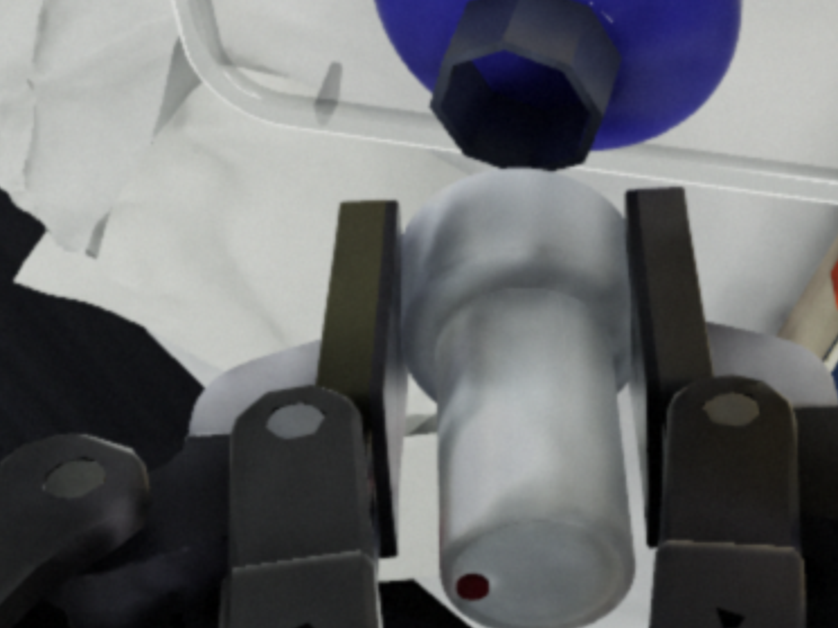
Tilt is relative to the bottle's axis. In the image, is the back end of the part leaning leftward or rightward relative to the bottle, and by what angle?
Rightward, 12°
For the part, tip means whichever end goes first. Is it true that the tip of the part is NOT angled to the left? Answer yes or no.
no
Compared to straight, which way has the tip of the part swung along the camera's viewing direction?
Away from the camera
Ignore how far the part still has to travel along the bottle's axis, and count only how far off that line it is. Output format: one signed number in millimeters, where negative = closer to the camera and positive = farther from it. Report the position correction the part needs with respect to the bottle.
-1.2
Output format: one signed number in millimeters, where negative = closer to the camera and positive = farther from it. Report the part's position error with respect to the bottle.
1.2
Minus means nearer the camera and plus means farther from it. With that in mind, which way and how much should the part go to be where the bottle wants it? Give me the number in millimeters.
-1.2 mm
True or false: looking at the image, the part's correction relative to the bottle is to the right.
False
